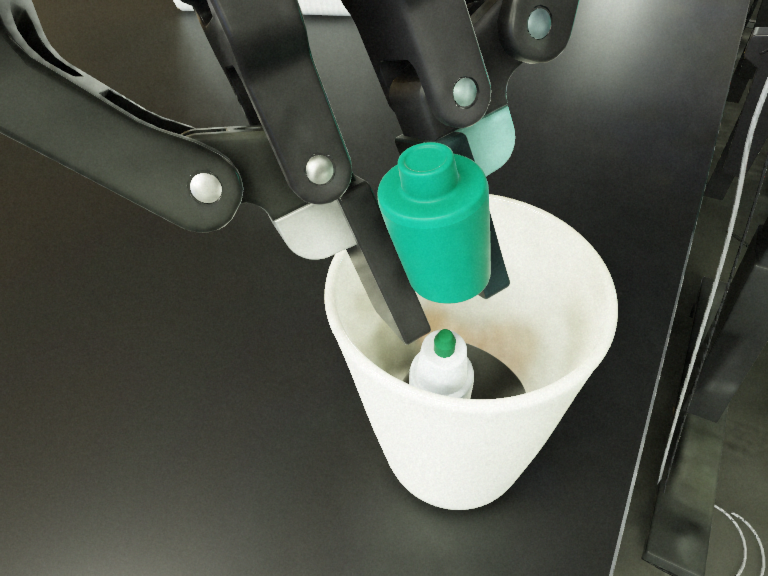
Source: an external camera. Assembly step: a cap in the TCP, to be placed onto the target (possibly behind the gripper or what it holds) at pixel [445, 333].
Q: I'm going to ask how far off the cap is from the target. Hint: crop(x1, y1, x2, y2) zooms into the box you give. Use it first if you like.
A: crop(320, 160, 550, 390)
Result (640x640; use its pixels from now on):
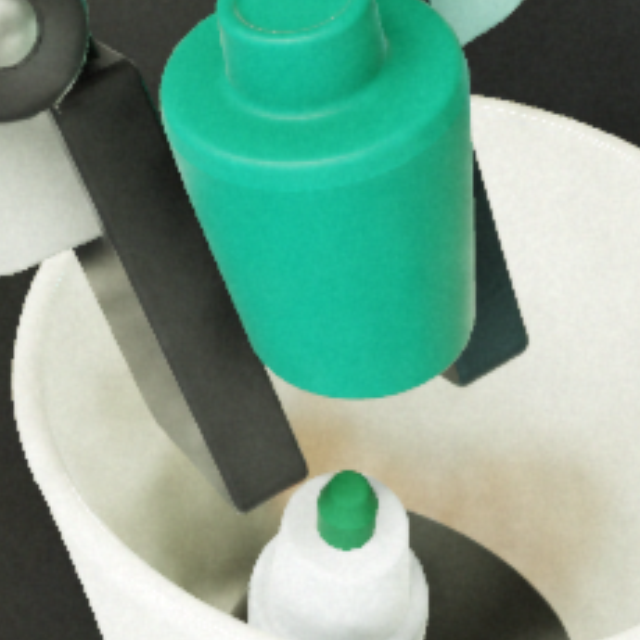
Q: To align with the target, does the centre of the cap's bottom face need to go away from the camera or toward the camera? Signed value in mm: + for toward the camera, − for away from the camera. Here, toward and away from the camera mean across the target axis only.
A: 0.4
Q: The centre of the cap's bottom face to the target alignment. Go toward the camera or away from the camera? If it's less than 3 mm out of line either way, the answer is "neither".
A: neither
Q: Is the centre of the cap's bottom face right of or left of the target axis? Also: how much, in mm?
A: 0.5 mm right
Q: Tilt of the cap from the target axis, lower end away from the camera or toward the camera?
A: away
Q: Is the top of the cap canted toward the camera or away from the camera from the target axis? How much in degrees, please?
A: 2.3 degrees toward
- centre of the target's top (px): (348, 483)
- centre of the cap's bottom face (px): (358, 318)
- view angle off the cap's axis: 41.6 degrees
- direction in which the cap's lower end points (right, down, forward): [0.22, 0.63, 0.74]
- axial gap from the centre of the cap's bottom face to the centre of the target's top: 19.7 mm
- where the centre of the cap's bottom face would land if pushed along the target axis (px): (354, 480)
